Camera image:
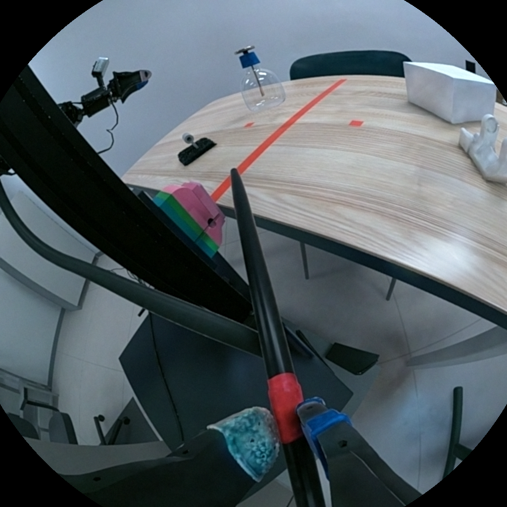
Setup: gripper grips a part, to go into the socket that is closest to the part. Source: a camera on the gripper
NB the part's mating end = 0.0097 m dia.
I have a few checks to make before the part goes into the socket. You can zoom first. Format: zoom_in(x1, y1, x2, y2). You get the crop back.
zoom_in(160, 110, 270, 220)
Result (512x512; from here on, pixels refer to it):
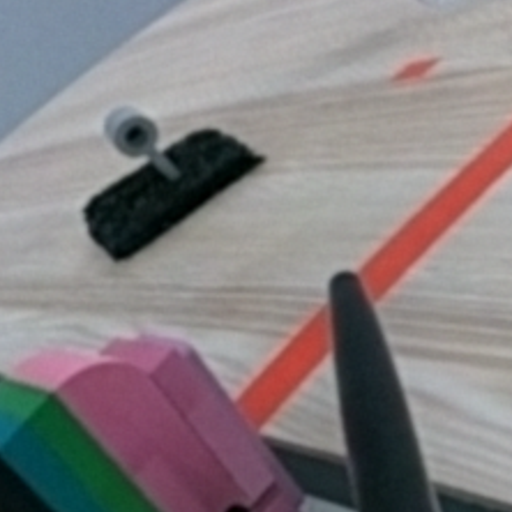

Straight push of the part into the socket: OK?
Not yet. Tilt the part's tail end 15 deg right and 7 deg up in the image, pivoting on its leading end. Shift the part 4 mm left and 6 mm down in the image. Then push it straight in.
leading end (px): x=344, y=281
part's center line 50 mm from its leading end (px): x=374, y=416
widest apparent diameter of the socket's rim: 25 px
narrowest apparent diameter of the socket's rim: 23 px
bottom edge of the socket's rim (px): x=138, y=148
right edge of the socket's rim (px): x=148, y=134
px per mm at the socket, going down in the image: 2.2
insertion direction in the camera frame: [-0.43, -0.62, 0.65]
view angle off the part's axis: 27 deg
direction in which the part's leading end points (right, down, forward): [-0.17, -0.76, 0.63]

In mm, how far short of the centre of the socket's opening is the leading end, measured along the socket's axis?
Unclear when looking along the axis: about 212 to 256 mm. A side view would settle it.
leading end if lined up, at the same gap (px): x=326, y=312
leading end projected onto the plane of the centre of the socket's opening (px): x=144, y=121
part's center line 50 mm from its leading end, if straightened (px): x=452, y=374
